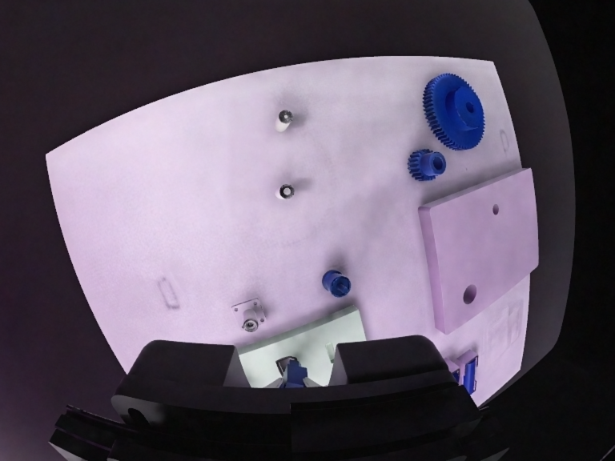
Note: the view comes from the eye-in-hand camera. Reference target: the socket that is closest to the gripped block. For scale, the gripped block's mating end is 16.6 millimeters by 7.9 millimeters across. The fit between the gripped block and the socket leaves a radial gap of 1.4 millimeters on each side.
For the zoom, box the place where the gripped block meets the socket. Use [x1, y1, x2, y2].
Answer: [240, 320, 340, 420]
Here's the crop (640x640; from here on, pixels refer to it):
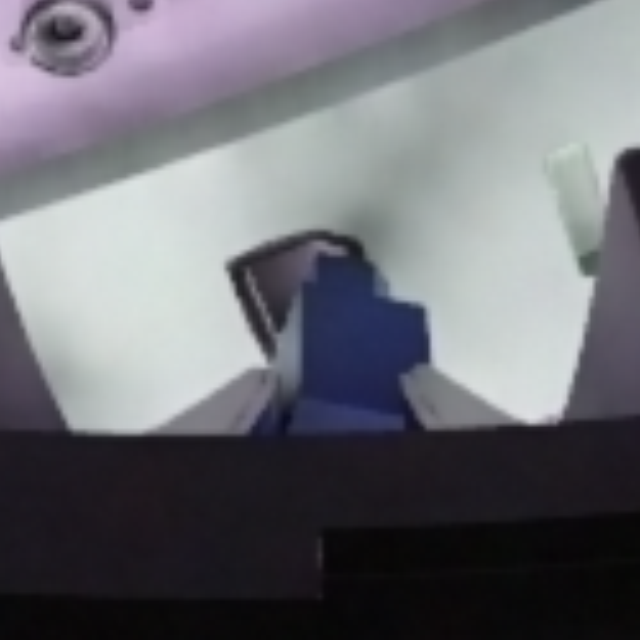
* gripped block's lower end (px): (333, 323)
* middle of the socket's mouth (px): (321, 320)
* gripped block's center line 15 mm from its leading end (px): (335, 416)
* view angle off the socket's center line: 37 deg
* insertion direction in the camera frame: [-0.25, -0.11, 0.96]
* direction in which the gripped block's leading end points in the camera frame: [-0.06, -0.13, 0.99]
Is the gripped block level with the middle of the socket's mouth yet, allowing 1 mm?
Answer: no
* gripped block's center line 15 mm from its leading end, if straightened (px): (367, 412)
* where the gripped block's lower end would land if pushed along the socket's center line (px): (323, 295)
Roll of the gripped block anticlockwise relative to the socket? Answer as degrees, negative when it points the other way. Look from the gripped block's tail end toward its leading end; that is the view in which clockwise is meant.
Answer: -33
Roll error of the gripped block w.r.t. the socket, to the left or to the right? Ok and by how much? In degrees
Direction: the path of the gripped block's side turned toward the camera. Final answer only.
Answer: right, 33 deg
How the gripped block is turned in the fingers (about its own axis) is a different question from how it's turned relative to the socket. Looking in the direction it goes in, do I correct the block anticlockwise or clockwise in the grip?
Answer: anticlockwise
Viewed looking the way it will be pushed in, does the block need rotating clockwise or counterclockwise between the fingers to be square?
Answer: counterclockwise
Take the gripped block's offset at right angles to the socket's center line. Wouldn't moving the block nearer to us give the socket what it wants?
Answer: No
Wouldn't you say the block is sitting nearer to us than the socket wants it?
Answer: Yes
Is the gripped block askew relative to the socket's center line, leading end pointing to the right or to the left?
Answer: right
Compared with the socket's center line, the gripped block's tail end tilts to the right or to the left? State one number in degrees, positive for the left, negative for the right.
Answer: 11
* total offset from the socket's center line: 3 mm
